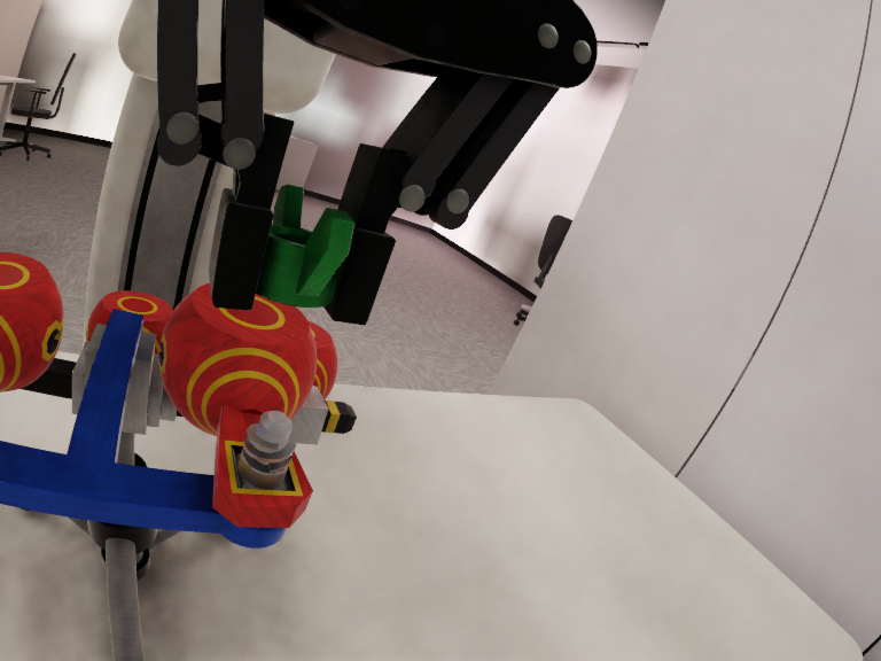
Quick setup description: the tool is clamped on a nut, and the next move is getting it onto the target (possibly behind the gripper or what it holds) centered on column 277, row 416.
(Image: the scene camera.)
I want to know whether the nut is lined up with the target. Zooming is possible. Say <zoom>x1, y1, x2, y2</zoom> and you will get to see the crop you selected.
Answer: <zoom>110, 110, 470, 470</zoom>
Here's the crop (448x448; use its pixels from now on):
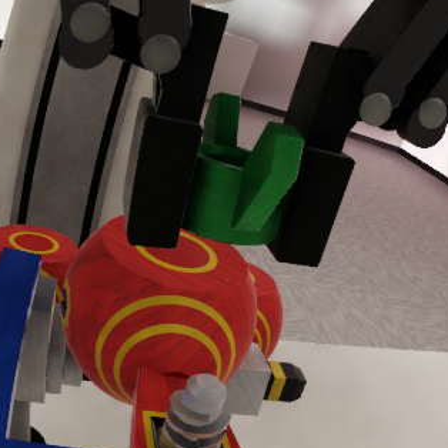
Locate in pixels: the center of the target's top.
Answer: (208, 380)
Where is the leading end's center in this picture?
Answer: (222, 224)
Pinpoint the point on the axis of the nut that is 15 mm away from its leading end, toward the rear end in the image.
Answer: (245, 131)
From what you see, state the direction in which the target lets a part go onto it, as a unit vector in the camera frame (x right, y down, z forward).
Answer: [-0.39, 0.87, 0.31]
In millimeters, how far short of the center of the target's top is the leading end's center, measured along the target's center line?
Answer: 25 mm
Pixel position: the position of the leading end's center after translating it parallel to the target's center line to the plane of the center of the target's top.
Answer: (186, 352)
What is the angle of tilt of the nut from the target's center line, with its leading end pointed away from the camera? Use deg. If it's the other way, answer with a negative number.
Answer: -2
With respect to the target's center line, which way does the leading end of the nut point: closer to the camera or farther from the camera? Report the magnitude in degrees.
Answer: closer, 2 deg
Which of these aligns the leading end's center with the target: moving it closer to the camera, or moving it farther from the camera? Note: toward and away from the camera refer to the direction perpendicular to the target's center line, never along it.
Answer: closer
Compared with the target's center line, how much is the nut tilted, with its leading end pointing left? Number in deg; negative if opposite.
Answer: -4
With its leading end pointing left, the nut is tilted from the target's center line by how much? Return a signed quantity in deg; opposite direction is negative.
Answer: -4
